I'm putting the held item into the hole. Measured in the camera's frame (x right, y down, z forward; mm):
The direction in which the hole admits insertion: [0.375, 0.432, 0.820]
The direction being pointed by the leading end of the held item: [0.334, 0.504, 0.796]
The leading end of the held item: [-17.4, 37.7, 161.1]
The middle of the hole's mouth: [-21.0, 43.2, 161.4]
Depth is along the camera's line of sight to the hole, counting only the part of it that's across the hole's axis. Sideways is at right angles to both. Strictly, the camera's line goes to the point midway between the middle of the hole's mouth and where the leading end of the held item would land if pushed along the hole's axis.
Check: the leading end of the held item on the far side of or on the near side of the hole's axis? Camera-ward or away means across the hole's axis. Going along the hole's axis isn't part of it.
near side
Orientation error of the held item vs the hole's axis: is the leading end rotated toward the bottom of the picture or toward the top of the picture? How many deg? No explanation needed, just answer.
down, 5.0°
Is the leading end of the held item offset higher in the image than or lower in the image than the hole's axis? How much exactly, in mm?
higher, 6.1 mm
